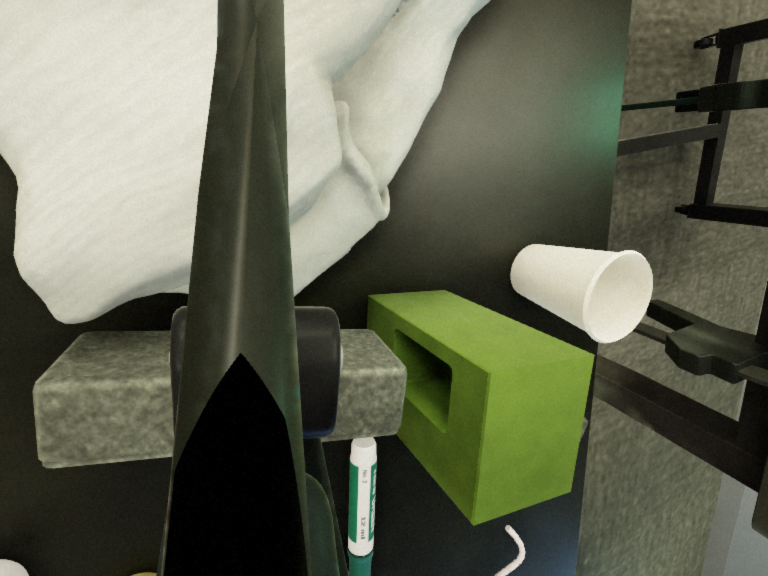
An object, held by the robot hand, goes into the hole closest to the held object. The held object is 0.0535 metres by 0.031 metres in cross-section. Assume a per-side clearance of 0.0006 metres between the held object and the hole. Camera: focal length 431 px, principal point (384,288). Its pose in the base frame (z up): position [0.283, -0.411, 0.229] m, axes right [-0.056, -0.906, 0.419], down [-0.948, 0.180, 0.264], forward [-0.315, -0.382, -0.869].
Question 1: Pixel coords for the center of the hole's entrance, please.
(418,376)
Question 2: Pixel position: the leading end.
(386,376)
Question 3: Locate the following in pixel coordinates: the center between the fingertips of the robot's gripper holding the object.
(245,389)
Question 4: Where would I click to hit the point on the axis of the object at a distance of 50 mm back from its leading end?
(278,381)
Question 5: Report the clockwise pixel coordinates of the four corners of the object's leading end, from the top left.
(373,328), (410,369), (402,433), (368,381)
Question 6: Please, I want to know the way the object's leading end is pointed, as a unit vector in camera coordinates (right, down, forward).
[0.94, 0.02, 0.34]
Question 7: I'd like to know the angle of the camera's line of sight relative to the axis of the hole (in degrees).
62 degrees
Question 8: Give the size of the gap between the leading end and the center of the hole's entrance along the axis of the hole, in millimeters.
15 mm
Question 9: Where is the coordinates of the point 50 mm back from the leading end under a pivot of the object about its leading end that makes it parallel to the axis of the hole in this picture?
(280,392)
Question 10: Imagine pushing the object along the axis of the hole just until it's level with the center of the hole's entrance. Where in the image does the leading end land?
(415,371)
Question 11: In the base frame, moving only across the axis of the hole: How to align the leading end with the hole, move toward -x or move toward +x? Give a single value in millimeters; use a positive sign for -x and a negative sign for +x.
1
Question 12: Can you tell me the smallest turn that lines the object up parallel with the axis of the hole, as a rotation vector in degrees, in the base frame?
[6, -1, 3]
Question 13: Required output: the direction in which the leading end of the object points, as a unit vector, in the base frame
[-0.18, -0.98, 0.11]
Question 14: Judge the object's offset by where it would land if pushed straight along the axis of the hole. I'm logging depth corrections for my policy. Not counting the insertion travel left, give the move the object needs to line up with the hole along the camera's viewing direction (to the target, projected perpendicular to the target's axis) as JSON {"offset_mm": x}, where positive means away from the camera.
{"offset_mm": -2}
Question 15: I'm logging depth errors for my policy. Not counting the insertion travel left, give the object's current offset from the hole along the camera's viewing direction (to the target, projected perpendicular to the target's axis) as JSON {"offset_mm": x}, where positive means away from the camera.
{"offset_mm": 2}
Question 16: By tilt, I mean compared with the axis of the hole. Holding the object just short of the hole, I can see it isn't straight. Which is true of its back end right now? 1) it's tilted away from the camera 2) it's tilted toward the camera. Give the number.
1
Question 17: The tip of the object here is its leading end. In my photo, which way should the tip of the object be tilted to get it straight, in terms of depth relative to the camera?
Away from the camera
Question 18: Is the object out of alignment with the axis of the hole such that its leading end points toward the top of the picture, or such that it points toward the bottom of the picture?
down
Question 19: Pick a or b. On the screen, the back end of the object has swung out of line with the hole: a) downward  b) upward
b
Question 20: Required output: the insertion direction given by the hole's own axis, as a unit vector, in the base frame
[-0.13, -0.99, 0.00]
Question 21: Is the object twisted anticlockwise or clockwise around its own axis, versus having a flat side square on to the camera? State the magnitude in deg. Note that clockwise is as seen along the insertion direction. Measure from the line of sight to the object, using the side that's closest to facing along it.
clockwise, 26 degrees
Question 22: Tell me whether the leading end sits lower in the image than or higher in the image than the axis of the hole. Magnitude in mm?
higher, 2 mm
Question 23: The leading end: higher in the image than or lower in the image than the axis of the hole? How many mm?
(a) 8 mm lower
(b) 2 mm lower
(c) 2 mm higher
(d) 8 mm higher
c
